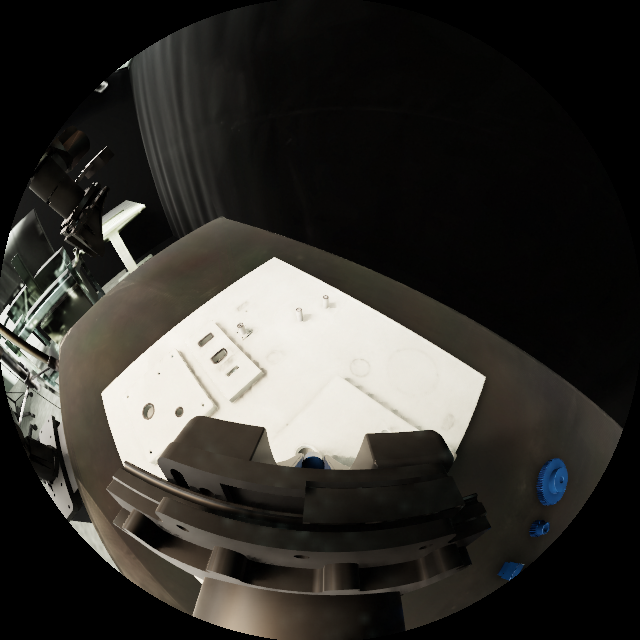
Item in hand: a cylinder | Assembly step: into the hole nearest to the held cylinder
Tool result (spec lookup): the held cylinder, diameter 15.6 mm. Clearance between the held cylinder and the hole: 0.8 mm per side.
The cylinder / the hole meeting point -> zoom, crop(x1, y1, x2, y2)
crop(260, 400, 360, 500)
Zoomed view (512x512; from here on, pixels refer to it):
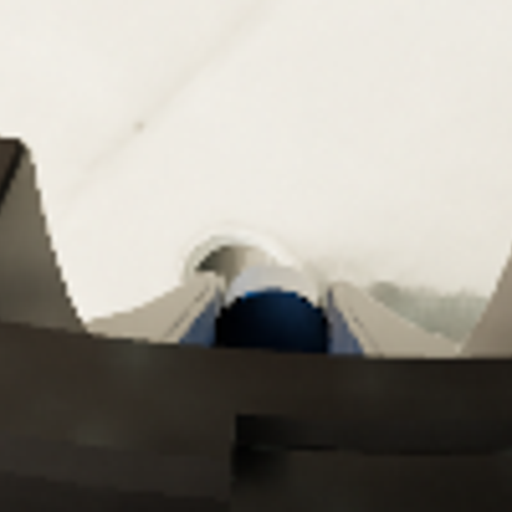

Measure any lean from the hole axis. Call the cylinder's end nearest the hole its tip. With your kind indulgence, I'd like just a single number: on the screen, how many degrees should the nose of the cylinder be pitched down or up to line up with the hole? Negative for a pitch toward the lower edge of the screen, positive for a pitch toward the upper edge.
-10°

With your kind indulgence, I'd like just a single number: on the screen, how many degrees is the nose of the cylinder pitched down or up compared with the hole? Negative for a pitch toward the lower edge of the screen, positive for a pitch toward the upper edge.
+10°

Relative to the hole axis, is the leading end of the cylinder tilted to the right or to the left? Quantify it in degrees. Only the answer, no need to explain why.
4° left

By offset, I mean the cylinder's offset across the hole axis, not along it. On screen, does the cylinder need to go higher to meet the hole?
Yes
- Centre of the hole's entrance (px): [231, 279]
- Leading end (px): [271, 307]
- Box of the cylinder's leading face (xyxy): [224, 262, 319, 351]
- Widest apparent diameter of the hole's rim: 100 px
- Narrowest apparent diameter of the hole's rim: 93 px
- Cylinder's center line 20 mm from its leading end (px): [271, 321]
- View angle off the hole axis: 8°
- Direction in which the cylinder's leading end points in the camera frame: [-0.03, 0.50, 0.87]
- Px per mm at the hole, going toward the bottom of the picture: 5.5

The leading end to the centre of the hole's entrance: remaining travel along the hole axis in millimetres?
Unclear when looking along the axis: roughly 0 to 16 mm. A side view would help.
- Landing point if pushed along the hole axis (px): [274, 310]
